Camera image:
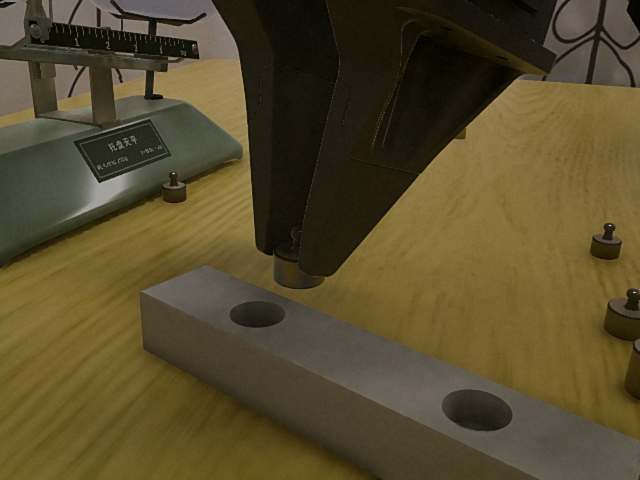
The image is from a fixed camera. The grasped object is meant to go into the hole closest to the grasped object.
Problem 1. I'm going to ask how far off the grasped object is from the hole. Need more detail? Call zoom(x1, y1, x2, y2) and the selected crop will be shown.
zoom(180, 180, 380, 380)
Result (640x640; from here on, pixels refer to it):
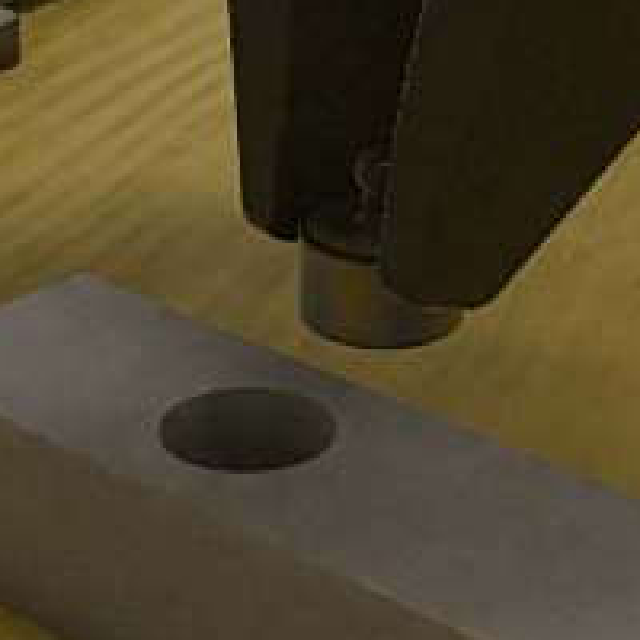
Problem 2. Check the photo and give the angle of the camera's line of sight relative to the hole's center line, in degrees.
61.7 deg
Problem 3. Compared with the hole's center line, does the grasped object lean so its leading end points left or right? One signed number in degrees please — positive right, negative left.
-0.1
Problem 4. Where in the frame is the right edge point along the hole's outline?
x=337, y=428
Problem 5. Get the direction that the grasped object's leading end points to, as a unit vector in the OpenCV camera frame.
[-0.03, 0.92, 0.39]
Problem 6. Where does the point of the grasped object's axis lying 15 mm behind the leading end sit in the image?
x=385, y=154
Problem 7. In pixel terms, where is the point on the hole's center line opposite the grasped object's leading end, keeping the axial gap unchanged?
x=247, y=343
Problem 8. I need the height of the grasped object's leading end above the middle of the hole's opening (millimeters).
8.1 mm
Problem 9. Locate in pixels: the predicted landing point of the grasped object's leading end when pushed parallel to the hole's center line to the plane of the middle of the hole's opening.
x=380, y=397
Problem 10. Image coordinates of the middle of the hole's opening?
x=247, y=428
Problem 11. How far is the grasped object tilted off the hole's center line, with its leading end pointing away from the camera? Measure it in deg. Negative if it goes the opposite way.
0.7
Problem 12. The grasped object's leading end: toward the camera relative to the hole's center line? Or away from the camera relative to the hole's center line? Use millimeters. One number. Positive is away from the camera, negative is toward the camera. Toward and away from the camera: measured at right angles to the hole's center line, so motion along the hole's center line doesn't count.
5.8
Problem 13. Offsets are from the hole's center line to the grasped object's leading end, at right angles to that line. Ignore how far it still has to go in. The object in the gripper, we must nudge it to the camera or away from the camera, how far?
To the camera, 5.8 mm.
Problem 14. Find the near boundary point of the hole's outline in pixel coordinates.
x=244, y=472
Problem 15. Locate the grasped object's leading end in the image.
x=381, y=314
